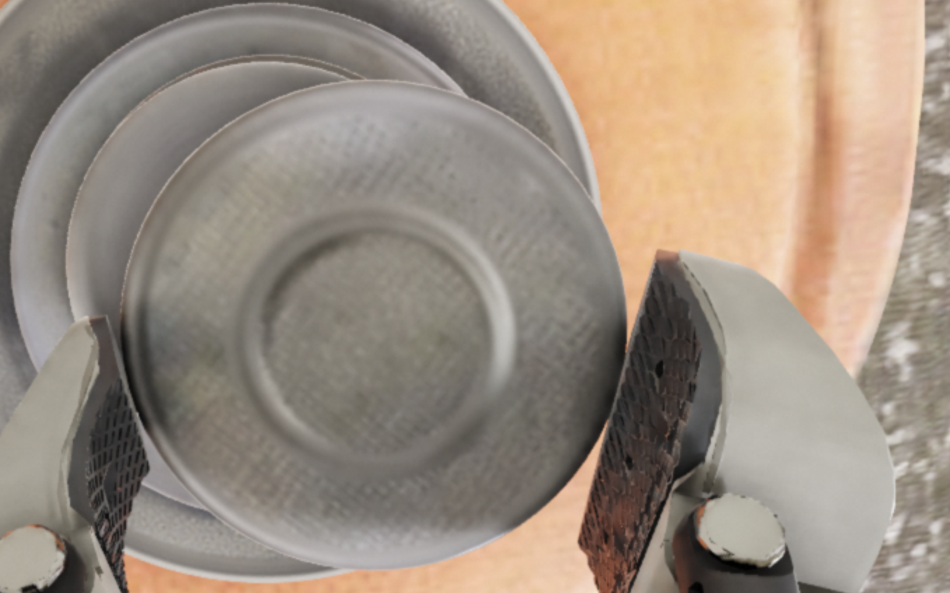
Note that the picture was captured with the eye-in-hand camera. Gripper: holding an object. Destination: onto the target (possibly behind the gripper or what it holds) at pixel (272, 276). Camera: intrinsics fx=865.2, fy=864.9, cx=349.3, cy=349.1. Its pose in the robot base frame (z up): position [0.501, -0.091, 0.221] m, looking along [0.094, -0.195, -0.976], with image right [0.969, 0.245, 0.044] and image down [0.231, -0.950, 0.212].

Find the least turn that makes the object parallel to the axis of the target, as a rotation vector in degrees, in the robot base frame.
[-5, 3, 0]

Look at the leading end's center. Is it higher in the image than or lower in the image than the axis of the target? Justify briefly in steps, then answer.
Leading end at (371, 341), target at (272, 276)
Gap along the axis ≈ 30.7 mm
Pushed straight on, it lands at (360, 307)
Its miss has a component of 31.7 px down in the image
Scale that way ≈ 5.36 px/mm
Offset = 31.7 / 5.36 = 5.9 mm
Final answer: lower

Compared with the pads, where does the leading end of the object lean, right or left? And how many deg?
0°

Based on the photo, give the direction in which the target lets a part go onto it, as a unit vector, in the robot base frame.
[0.00, 0.00, -1.00]

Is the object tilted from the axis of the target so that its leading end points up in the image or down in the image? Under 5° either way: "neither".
neither

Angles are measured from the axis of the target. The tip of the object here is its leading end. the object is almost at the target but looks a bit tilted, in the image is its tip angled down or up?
its tip is angled up.

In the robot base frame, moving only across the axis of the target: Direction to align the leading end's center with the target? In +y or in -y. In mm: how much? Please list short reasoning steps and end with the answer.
Move right ≈ -16.1 mm, along [0.97, 0.25, 0.00]
Move down in the image ≈ -5.9 mm, along [0.25, -0.97, 0.00]
y: -16.1 × 0.25 + -5.9 × -0.97 = 1.7 mm
Final answer: +y, 1.7 mm

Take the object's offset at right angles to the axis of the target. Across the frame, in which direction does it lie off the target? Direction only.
right

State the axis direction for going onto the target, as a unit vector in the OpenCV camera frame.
[-0.04, -0.21, 0.98]

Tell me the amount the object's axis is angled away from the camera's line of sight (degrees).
15°

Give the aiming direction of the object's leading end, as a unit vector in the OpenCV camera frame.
[0.03, -0.28, 0.96]

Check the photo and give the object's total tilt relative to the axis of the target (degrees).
6°
